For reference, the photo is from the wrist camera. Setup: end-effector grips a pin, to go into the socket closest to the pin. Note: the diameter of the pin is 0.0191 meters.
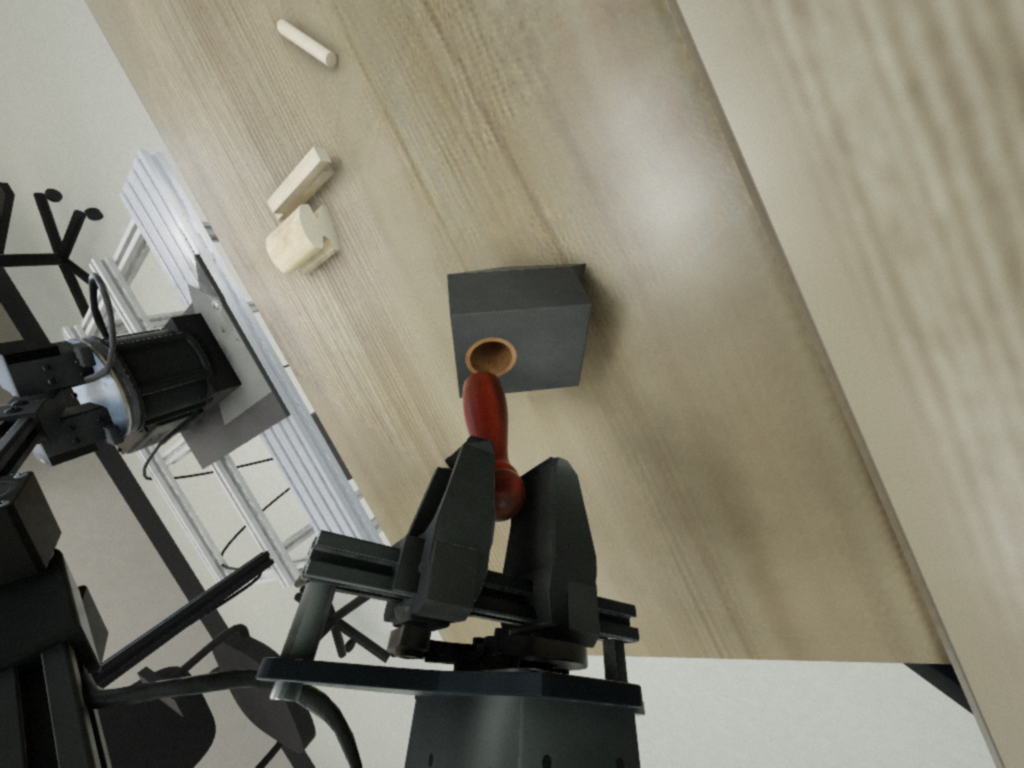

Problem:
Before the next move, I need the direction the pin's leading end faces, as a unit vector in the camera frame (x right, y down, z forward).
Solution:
[-0.14, -0.55, 0.82]

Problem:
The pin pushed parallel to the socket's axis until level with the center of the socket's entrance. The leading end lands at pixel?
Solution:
(478, 360)

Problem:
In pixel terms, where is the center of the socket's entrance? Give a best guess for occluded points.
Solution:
(491, 358)

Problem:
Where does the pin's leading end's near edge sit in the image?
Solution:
(479, 370)

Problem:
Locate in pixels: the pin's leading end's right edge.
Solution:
(501, 383)

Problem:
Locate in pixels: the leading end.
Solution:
(482, 387)

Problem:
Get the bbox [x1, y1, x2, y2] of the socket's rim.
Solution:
[469, 341, 512, 374]

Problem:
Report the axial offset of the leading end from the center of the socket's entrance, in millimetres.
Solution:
19.4 mm

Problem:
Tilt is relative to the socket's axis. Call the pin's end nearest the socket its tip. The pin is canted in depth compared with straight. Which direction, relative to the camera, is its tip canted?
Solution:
Away from the camera

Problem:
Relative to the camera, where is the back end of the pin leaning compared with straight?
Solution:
Toward the camera
